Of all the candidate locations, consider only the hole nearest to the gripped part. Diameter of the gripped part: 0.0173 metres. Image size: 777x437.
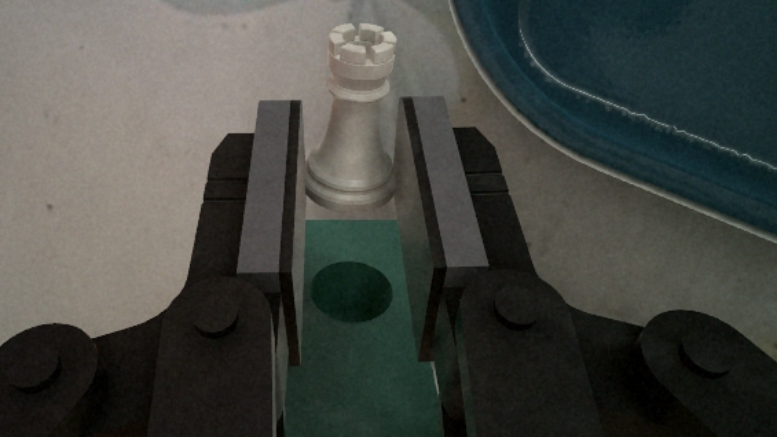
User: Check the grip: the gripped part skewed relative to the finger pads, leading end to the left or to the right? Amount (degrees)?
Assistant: left, 4 degrees

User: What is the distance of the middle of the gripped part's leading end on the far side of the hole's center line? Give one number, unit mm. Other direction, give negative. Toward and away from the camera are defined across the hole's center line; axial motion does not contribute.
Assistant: -7.3

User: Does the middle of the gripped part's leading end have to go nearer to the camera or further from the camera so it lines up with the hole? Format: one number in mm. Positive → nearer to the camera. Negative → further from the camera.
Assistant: -7.3

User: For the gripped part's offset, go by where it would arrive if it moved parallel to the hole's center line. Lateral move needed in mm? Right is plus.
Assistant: 2.6 mm

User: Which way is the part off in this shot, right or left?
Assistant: It's off to the left.

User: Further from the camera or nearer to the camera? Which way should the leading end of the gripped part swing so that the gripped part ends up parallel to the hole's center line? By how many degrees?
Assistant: 0 degrees

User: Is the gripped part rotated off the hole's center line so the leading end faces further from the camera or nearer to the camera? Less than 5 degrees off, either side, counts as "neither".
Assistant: neither
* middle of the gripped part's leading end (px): x=348, y=185
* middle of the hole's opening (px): x=351, y=290
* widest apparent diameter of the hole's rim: 83 px
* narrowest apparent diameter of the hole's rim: 60 px
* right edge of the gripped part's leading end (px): x=395, y=190
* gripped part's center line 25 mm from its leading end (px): x=360, y=59
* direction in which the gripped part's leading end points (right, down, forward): [-0.06, 0.78, 0.63]
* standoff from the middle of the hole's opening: 34.9 mm
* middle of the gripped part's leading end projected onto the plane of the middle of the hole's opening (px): x=337, y=313
